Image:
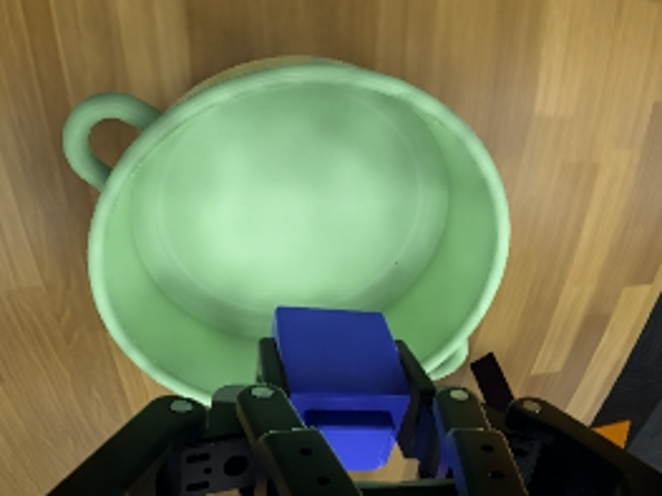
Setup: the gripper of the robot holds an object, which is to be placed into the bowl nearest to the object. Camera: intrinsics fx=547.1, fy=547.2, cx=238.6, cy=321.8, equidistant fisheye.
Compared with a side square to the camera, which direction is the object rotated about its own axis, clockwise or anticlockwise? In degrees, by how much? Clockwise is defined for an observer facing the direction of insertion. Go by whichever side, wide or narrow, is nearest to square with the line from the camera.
21 deg clockwise

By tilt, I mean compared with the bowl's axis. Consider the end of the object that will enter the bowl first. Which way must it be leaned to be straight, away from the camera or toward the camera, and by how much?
Toward the camera, 5°

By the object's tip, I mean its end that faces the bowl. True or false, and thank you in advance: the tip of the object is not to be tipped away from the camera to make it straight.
True

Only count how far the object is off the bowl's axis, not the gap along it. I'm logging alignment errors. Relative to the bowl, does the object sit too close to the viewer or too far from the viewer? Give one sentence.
It sits too far from the viewer.

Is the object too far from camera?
Yes

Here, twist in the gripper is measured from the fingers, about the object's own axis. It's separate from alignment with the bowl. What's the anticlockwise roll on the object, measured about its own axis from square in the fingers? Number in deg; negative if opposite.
-3

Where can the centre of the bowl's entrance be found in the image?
[307, 283]

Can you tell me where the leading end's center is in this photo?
[321, 345]

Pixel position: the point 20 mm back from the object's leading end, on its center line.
[331, 387]

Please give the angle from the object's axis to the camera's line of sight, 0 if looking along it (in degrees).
41

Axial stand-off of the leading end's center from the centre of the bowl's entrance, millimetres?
24 mm

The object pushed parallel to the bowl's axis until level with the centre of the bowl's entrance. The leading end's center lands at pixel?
[312, 299]

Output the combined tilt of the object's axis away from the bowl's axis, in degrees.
5
